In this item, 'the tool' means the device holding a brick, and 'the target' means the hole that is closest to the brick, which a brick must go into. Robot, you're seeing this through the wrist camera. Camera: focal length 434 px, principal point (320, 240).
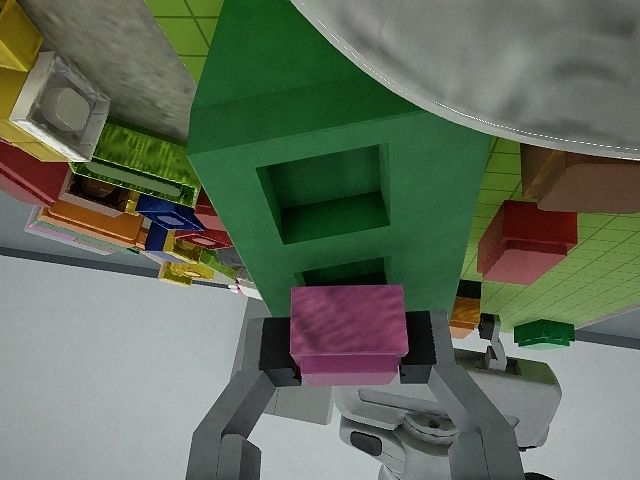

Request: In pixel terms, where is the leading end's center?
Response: (346, 301)
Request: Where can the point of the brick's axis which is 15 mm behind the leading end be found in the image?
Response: (347, 349)
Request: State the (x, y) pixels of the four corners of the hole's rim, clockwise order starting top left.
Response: (293, 273), (391, 255), (392, 301), (309, 316)
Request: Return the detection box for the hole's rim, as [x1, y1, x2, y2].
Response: [293, 255, 392, 316]
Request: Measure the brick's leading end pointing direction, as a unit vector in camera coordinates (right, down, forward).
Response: [-0.01, -0.90, 0.43]
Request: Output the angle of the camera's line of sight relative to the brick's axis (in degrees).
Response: 73
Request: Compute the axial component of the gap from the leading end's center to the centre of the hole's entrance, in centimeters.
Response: 1.18
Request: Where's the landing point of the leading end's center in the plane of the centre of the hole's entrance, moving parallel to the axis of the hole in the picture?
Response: (340, 270)
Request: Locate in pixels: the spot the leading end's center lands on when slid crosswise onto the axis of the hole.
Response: (352, 318)
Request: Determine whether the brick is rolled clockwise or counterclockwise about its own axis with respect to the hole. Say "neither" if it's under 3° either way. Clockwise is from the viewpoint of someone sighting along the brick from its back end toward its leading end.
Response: clockwise
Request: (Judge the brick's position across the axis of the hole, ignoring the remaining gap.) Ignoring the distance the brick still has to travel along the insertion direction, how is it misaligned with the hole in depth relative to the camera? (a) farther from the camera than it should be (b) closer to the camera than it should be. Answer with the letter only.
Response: b
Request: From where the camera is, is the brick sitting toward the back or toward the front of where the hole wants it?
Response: front
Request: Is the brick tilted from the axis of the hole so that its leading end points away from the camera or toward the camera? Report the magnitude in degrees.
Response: 10° toward
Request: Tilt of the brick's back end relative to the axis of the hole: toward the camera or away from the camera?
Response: away
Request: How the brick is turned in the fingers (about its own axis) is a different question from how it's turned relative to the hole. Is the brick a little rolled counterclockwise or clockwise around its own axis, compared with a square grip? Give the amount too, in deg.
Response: 5° clockwise
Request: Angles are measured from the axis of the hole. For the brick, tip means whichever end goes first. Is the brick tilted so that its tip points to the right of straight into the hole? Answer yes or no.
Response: yes
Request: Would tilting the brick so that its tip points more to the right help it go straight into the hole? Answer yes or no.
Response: no
